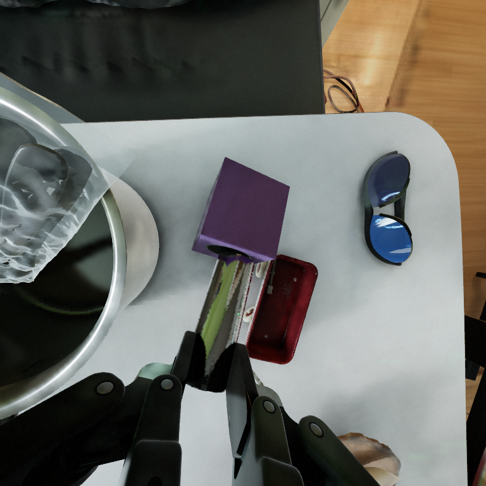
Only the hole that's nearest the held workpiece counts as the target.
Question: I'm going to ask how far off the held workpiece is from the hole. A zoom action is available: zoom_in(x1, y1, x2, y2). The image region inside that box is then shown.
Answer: zoom_in(140, 190, 390, 440)
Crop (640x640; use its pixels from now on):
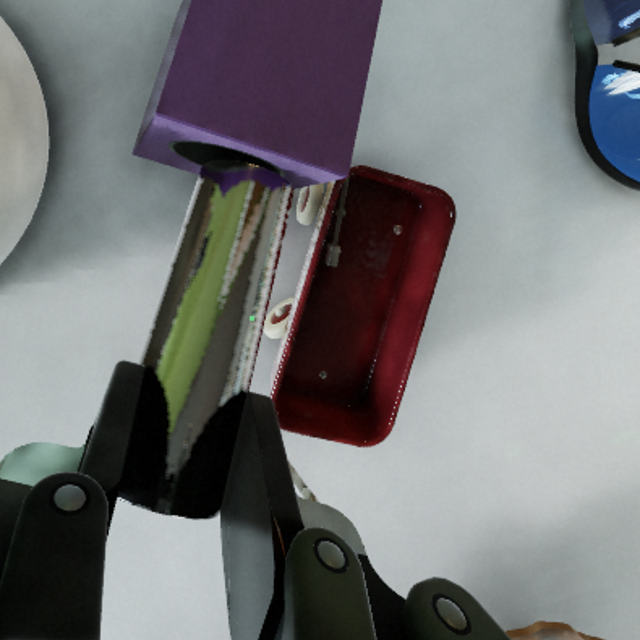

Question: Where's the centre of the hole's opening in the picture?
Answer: (226, 161)

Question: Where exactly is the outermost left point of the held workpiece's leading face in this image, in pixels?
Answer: (201, 167)

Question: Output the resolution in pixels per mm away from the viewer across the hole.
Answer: 0.7

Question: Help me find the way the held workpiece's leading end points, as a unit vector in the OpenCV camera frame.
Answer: [0.24, -0.87, 0.43]

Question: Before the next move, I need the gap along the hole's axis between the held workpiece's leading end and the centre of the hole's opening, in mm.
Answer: 3.5

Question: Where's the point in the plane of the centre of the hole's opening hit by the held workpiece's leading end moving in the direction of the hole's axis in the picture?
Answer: (250, 169)

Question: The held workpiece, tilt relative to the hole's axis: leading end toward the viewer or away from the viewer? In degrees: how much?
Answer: 10° away

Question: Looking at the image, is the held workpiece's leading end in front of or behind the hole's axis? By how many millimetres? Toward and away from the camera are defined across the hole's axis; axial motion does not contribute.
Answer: Can't tell exactly from this view: probably between 1.0 mm behind and 11.0 mm behind. A closer look or another angle would help.

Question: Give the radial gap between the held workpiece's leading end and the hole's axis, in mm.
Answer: 7.8
